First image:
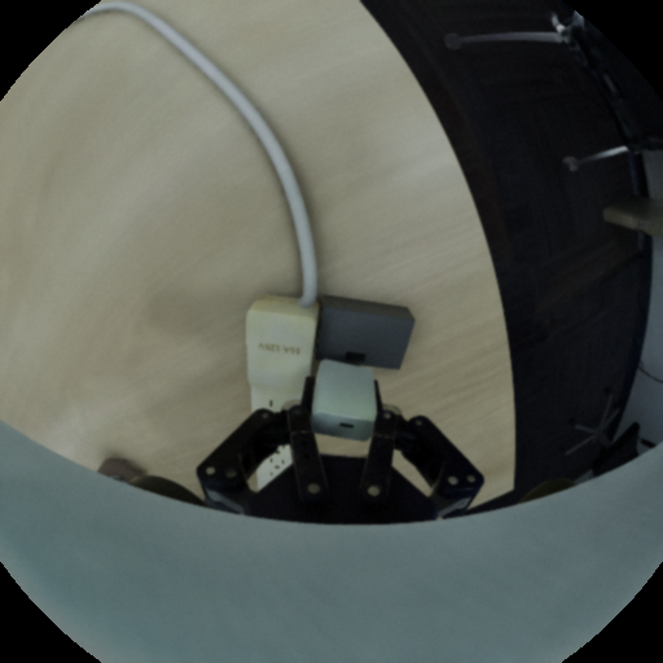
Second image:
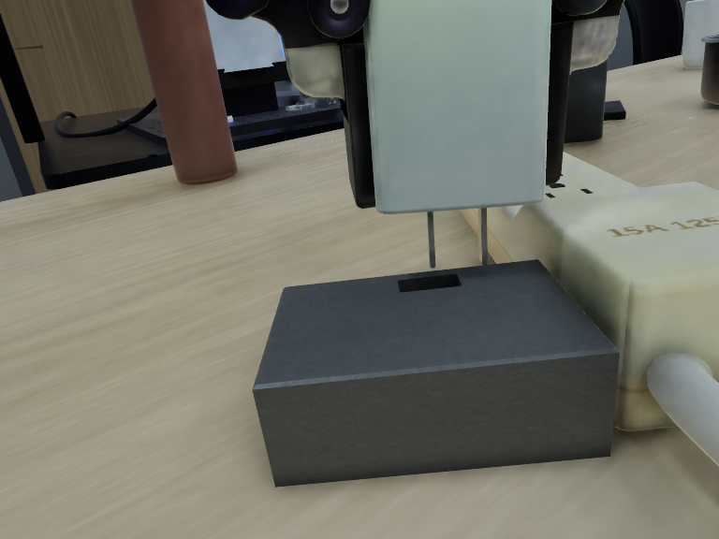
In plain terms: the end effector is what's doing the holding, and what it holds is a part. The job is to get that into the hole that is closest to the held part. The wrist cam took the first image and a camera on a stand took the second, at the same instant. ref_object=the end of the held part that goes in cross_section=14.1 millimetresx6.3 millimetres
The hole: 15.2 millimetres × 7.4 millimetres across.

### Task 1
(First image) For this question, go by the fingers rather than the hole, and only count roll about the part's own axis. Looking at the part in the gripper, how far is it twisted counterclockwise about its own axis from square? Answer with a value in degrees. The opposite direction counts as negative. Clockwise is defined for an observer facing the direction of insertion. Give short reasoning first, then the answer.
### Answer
Across its leading end, its midline runs from [335, 359] to [353, 363]
Square in the fingers, that would run from [335, 360] to [354, 361]
So it's rolled about 12° clockwise
=> -12

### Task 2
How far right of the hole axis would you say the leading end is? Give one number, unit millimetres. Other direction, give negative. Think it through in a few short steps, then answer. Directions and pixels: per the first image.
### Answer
Leading end at [344, 361], hole at [355, 356]
Gap along the axis ≈ 3.0 mm
Pushed straight in, it lands at [344, 359]
Its miss has a component of 11.1 px left
Scale that way ≈ 1.32 px/mm
Offset = 11.1 / 1.32 = 8.4 mm
=> -8.4

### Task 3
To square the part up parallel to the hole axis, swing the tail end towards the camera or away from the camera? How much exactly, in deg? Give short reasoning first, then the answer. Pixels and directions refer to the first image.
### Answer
Leading end at [344, 361]
50 mm back along its center line: [344, 411]
If it were straight, that would be at [347, 406]
The difference has a component of 5.0 px away from the camera
At about 1.17 px/mm, that's 5.0 / 1.17 = 4.3 mm
Its tail end leans asin(4.3 / 50) = 5° that way, so its leading end points towards the camera
=> 5 degrees towards

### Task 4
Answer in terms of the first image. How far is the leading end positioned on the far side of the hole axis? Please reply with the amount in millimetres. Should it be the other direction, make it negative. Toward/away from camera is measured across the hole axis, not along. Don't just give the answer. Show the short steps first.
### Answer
The first image: leading end at [344, 361], hole at [355, 356]
The second image: leading end at [457, 263], hole at [428, 283]
Let g be the gap along the axis, d the offset away from the first image's camera, and s the offset to the right in the first image
s ≈ -8.4 mm
In the first image it looks 2.3 mm out along the axis: 0.54 g + 0.84 d + 0.03 s = 2.3
In the second image it looks 4.4 mm out along the axis: 0.91 g + 0.4 d - 0.15 s = 4.4
Solving: g = 2.9 mm, d = 1.1 mm
=> +1.1

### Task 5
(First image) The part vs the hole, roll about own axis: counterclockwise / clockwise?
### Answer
clockwise
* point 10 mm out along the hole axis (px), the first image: [356, 364]
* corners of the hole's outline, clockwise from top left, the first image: [346, 351], [366, 354], [364, 362], [344, 359]
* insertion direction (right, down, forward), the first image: [0.01, -0.46, 0.89]
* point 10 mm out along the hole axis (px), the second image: [426, 245]
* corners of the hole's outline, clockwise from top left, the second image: [397, 280], [456, 273], [462, 285], [399, 292]
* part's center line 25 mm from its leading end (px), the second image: [453, 162]
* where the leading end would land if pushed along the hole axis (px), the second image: [458, 274]

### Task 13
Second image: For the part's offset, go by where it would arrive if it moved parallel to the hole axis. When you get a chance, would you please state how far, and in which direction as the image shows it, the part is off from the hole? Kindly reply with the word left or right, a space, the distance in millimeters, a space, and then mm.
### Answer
right 7.4 mm
